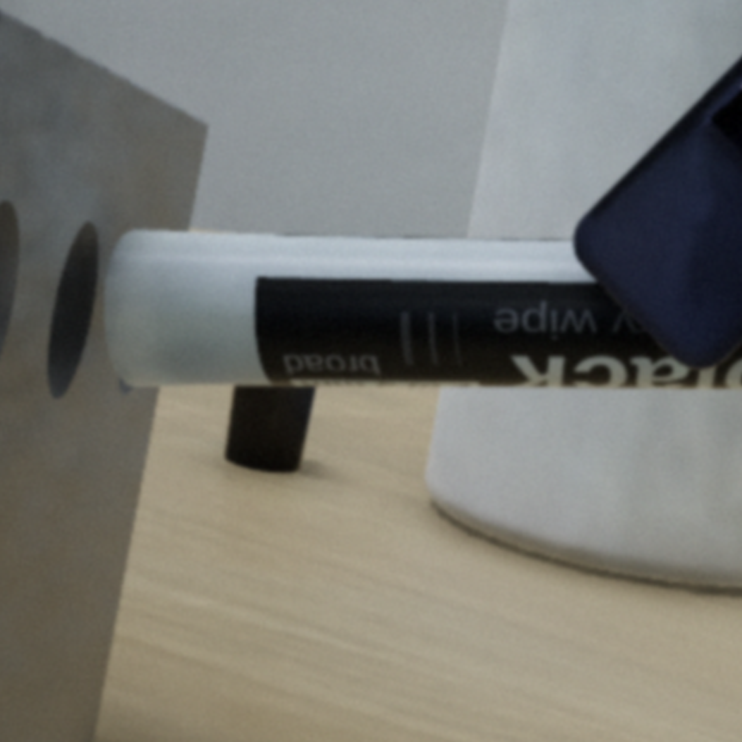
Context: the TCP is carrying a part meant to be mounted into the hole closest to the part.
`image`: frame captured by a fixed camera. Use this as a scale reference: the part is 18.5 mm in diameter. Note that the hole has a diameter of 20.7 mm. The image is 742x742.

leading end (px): (130, 308)
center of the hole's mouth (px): (73, 310)
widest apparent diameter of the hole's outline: 180 px
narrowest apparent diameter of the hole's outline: 39 px
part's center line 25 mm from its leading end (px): (336, 310)
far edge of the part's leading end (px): (157, 311)
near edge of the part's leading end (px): (102, 305)
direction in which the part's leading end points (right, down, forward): [-0.99, -0.02, 0.13]
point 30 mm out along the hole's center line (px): (332, 359)
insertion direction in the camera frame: [-0.98, -0.19, -0.04]
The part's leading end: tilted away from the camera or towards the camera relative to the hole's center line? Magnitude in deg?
10 deg away
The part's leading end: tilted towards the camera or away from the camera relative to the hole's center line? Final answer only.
away
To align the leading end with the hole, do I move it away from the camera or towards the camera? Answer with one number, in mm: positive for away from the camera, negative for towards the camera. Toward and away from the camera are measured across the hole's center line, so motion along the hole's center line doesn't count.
-8.9
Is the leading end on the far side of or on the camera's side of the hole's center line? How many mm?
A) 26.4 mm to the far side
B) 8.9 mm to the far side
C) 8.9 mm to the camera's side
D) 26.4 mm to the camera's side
B
